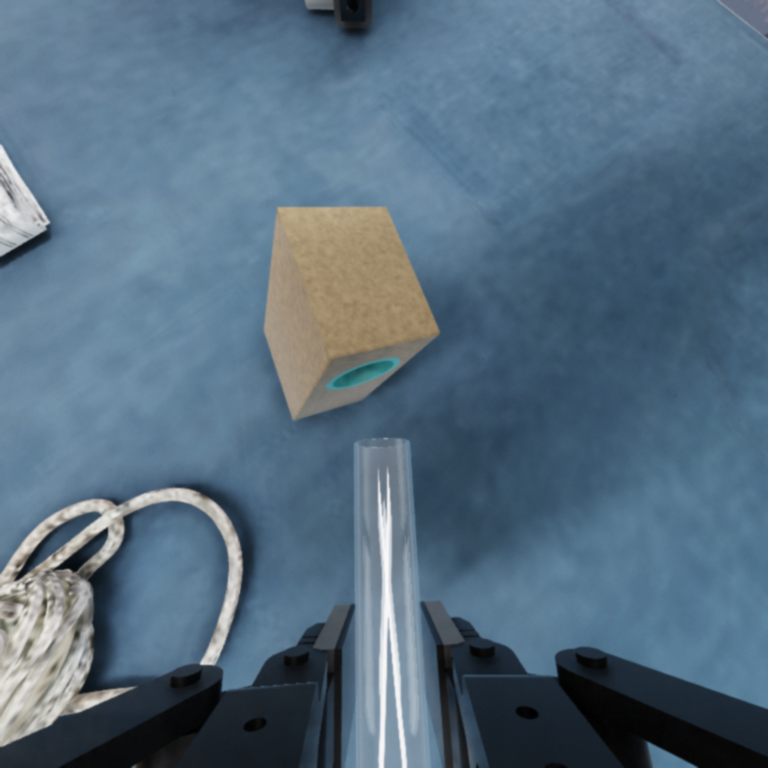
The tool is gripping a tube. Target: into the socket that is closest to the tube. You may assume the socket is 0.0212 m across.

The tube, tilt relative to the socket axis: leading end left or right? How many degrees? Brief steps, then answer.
Leading end at (381, 442)
50 mm back along its center line: (387, 608)
If it were straight, that would be at (435, 587)
The difference has a component of 49.8 px left
At about 3.2 px/mm, that's 49.8 / 3.2 = 15.6 mm
Its tail end leans asin(15.6 / 50) = 18° that way, so its leading end points right
Answer: right, 18°

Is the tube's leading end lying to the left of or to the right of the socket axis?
left

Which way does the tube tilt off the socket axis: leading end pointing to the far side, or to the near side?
far side

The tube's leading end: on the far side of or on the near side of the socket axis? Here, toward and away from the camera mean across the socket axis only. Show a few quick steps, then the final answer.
Leading end at (381, 442), socket at (363, 374)
Gap along the axis ≈ 22.4 mm
Pushed straight in, it lands at (360, 384)
Its miss has a component of 8.0 px to the far side
Scale that way ≈ 0.6 px/mm
Offset = 8.0 / 0.6 = 13.3 mm
Answer: far side

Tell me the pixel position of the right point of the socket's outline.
(393, 363)

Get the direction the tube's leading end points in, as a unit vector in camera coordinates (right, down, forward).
[-0.04, -0.94, 0.34]

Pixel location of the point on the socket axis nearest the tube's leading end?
(387, 439)
